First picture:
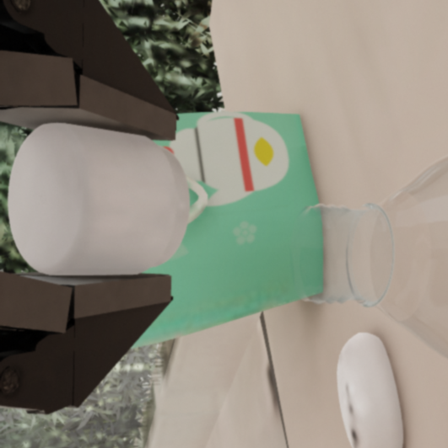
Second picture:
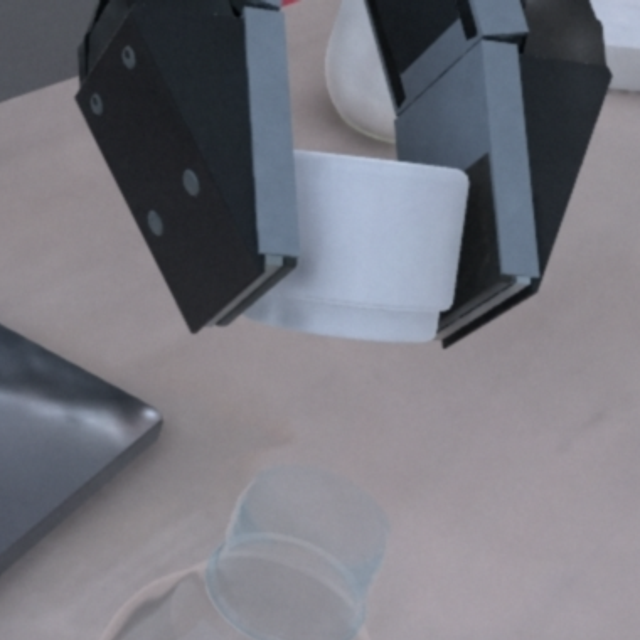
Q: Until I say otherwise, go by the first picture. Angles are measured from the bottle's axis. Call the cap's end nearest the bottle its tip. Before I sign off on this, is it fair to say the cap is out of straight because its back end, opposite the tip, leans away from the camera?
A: No
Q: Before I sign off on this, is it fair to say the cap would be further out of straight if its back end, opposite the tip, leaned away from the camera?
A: No
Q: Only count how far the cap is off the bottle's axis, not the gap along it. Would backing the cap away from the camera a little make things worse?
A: Yes
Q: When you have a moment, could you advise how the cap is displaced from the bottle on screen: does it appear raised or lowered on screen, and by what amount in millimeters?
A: Raised, 10.2 mm
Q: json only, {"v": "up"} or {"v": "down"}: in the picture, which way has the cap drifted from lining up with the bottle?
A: {"v": "up"}
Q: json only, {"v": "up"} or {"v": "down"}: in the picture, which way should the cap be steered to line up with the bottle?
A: {"v": "down"}
